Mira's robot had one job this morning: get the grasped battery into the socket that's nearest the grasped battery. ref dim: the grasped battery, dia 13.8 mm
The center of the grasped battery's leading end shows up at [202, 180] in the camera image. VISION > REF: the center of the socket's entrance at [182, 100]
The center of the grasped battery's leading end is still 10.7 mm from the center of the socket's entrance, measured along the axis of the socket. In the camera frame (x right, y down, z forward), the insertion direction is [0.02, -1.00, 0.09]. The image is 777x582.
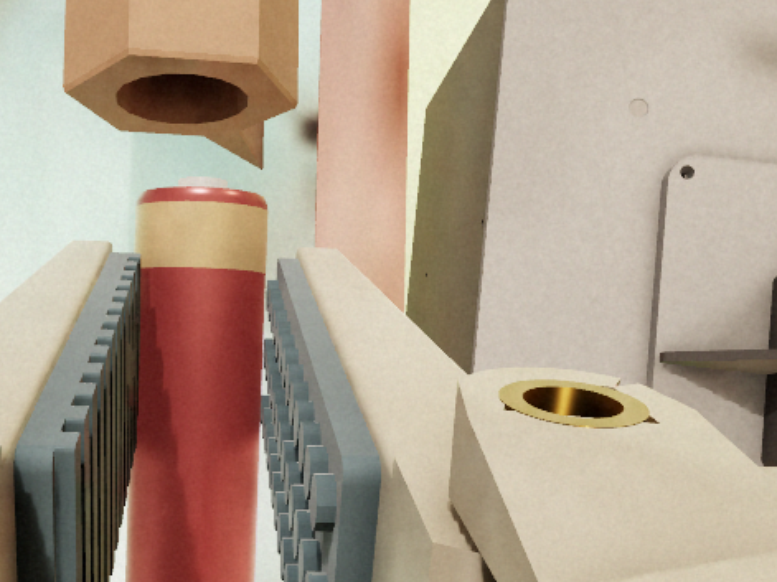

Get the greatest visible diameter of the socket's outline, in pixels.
133
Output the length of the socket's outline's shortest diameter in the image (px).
50
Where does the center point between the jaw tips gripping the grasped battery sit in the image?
[201, 350]
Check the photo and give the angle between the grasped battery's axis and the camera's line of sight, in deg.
81
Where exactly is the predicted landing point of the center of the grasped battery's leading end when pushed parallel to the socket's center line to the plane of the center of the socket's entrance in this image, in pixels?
[204, 82]
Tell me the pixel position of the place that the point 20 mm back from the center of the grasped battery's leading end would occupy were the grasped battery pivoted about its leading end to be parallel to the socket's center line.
[199, 369]
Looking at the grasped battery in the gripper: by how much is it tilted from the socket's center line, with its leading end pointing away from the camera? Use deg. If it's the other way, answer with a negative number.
-8
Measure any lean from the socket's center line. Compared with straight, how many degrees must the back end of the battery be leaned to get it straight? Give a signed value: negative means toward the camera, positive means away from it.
-8°
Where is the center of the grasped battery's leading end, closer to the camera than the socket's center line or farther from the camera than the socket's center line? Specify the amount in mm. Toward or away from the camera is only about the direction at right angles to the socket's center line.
5.4 mm closer
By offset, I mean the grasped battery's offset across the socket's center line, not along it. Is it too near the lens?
Yes
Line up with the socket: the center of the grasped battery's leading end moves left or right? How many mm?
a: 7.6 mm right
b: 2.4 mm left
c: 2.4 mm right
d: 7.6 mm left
b
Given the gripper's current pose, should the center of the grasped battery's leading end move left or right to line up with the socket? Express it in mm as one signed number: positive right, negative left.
-2.4
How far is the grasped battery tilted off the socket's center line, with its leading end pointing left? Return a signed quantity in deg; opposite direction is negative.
-1
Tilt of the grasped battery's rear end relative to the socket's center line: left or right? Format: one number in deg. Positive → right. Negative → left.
-1
